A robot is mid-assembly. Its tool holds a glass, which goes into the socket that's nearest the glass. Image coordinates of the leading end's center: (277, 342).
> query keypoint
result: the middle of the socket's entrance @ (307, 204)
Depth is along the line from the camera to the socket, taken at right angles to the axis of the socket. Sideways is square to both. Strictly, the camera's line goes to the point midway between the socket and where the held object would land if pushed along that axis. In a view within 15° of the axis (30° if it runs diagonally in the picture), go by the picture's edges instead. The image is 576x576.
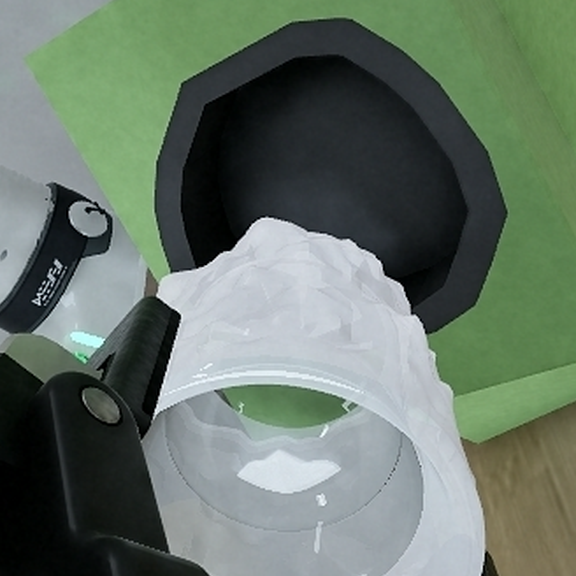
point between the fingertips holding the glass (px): (281, 453)
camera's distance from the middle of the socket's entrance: 17.4 cm
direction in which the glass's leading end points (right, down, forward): [0.06, -0.29, 0.95]
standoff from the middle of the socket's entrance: 7.8 mm
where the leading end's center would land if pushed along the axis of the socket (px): (291, 322)
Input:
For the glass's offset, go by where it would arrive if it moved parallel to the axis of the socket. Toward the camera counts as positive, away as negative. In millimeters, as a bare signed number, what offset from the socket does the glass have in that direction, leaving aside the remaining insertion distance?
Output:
-25.0
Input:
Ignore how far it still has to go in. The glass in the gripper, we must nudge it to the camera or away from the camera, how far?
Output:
To the camera, 25.0 mm.
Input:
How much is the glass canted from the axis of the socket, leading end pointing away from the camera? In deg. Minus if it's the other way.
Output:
12
